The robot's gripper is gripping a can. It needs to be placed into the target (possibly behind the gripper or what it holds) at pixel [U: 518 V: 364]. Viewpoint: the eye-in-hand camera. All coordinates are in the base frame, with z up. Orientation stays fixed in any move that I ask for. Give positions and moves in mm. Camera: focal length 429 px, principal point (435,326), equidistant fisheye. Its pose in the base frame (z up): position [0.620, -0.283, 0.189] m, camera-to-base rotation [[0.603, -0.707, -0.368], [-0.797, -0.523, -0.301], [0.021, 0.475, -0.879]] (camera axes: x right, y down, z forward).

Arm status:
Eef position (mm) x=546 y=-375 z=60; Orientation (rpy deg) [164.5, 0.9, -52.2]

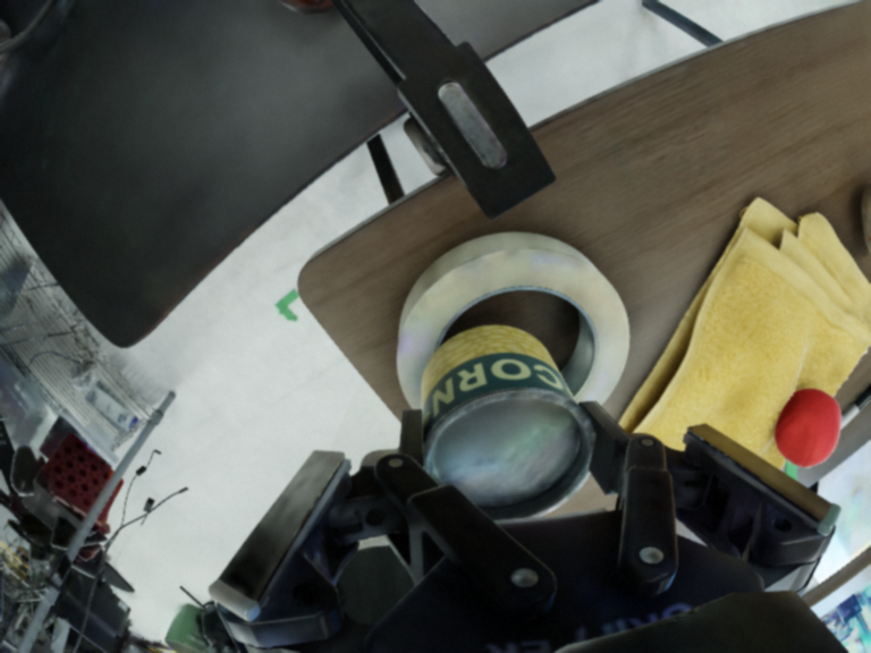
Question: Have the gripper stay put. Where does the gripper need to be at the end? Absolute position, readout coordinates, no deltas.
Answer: x=546 y=-375 z=60
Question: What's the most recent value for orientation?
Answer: [164.5, 0.9, -52.2]
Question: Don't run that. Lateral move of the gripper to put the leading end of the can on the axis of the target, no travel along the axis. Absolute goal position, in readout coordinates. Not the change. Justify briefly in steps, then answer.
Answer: Now at x=546 y=-375 z=60
Move by x=16 y=-5 z=0
x: 546 + 16 = 562
y: -375 - 5 = -380
z: 60 + 0 = 60
=> x=562 y=-380 z=60
